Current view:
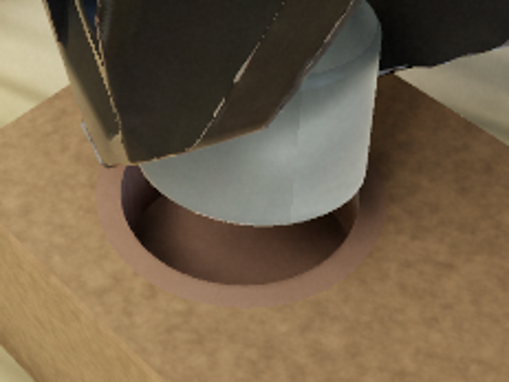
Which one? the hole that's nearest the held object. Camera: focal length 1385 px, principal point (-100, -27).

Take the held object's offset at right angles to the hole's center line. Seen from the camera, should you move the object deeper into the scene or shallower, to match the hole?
Deeper
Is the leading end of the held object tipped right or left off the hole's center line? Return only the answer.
Left
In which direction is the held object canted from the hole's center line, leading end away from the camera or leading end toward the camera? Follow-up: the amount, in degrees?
12° toward
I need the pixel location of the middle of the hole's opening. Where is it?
(237, 190)
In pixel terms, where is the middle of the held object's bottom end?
(248, 157)
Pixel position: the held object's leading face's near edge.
(252, 229)
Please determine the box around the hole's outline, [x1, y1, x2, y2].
[121, 107, 358, 285]
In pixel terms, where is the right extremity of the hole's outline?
(358, 192)
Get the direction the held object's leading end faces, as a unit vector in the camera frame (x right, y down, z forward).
[0.07, 0.87, 0.48]
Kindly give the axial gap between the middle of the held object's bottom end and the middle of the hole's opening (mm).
6.5
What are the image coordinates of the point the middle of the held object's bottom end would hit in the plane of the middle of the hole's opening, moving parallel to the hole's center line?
(249, 201)
